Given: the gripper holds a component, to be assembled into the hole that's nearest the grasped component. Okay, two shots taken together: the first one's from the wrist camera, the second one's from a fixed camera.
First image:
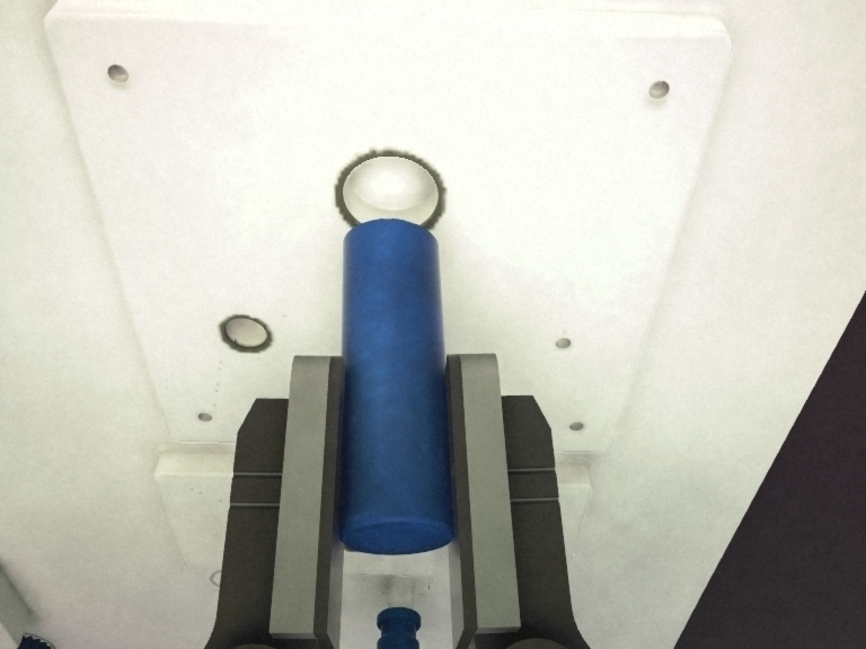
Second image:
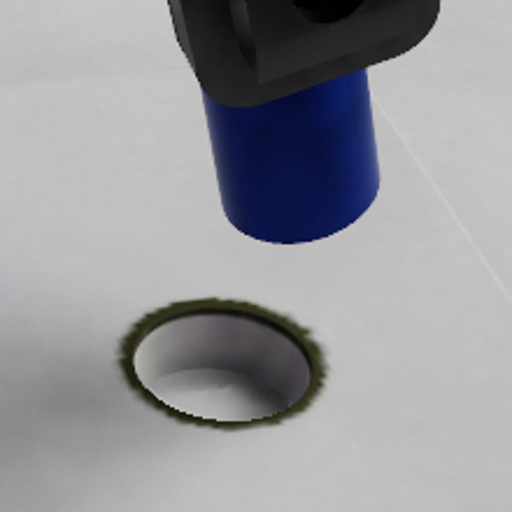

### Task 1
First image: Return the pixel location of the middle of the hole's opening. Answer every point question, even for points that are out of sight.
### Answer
(390, 197)

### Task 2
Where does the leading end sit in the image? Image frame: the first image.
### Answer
(391, 244)

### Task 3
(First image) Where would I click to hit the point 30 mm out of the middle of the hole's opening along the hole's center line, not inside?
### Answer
(381, 308)

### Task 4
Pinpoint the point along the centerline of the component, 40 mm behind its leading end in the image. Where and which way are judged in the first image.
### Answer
(395, 475)

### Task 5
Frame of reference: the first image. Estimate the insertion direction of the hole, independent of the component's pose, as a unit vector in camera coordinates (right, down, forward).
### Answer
[0.01, -0.70, 0.71]

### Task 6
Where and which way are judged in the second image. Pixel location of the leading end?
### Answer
(301, 192)

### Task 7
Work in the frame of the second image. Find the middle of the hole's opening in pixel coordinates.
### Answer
(222, 361)

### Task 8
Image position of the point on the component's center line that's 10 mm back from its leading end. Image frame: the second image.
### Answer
(289, 115)

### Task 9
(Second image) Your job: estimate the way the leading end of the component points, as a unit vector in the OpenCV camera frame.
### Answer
[0.17, 0.77, 0.61]

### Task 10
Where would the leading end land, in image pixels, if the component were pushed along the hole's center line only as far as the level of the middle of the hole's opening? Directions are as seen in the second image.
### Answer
(281, 361)

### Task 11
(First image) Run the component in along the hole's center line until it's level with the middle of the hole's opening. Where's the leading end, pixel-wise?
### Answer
(396, 171)

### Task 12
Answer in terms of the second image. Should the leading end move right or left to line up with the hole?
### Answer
Left

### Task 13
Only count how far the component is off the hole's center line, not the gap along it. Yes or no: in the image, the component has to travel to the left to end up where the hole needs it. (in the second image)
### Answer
Yes

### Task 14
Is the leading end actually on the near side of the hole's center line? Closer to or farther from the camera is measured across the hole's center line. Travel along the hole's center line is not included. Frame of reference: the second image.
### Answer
No

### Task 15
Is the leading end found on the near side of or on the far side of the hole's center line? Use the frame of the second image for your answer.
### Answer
Far side

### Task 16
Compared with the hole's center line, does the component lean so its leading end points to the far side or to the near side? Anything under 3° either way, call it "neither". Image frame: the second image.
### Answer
Far side

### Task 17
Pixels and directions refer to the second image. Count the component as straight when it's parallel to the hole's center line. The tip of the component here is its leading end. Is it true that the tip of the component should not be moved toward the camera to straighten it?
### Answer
No

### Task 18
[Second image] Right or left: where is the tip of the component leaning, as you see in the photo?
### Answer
right

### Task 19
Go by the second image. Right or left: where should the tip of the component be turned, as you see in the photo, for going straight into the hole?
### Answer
left

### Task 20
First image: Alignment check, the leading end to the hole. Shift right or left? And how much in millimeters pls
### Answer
Left, 0.8 mm
